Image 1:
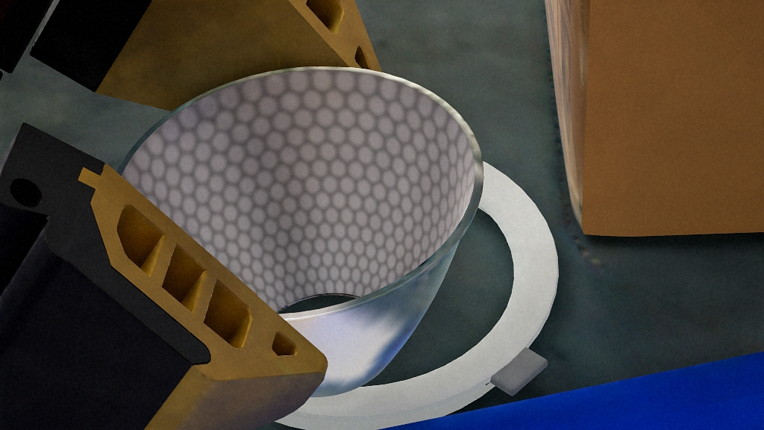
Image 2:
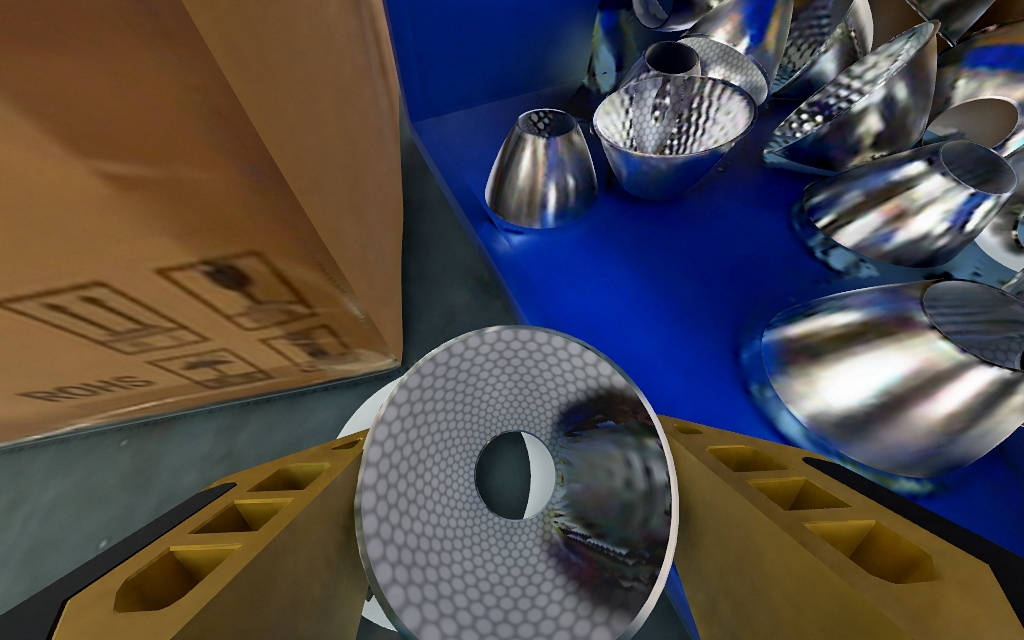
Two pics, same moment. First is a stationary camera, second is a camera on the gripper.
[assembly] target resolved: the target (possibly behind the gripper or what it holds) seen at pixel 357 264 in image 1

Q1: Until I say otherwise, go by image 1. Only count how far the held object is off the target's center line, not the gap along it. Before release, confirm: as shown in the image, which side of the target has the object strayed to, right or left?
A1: Left
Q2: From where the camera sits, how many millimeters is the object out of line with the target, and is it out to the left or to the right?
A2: 8.4 mm, to the left
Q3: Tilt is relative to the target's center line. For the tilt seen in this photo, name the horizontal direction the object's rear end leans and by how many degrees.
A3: Left, 4°
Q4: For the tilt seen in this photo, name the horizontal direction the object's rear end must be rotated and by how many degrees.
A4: Right, 4°
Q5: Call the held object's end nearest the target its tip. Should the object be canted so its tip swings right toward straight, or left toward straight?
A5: Left
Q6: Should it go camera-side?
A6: No.
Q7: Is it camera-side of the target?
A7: Yes.
